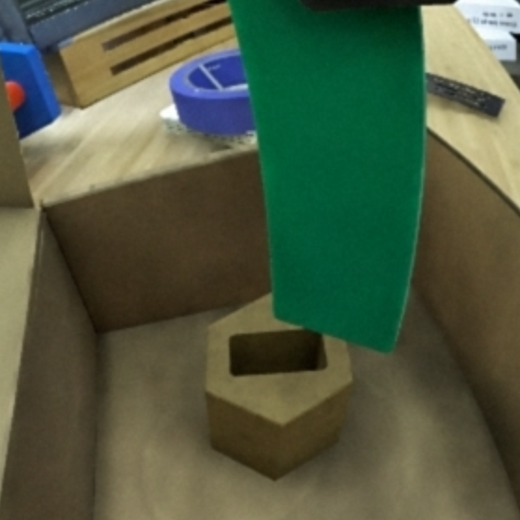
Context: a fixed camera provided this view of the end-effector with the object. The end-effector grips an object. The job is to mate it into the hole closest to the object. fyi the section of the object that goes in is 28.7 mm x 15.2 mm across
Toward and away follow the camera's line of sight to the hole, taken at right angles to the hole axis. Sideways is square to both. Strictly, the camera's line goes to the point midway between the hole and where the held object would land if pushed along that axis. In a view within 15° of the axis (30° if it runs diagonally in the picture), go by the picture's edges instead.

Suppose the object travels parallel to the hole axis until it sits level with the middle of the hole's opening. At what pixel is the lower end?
[326, 400]

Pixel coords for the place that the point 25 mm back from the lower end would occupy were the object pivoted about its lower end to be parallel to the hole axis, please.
[346, 215]

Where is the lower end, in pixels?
[339, 312]

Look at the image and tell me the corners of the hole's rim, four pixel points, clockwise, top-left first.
[228, 334], [321, 327], [328, 369], [229, 376]

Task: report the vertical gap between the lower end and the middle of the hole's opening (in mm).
33

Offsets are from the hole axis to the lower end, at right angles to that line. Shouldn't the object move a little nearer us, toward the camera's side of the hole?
No

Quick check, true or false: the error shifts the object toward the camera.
True

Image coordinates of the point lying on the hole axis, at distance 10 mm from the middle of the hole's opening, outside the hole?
[277, 328]

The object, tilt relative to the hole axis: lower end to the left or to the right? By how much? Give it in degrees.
0.3° right

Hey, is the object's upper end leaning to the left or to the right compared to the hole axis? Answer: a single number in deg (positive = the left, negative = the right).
0.3

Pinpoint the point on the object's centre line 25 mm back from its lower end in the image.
[345, 215]

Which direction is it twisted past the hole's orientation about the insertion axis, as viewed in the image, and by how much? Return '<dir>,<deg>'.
clockwise,28.2

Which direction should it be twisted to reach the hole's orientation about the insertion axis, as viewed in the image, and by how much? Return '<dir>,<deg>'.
counterclockwise,28.2

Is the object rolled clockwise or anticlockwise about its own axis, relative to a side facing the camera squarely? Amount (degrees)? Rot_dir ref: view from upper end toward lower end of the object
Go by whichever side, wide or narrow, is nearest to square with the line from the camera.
12.5° clockwise

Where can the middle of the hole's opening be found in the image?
[277, 351]
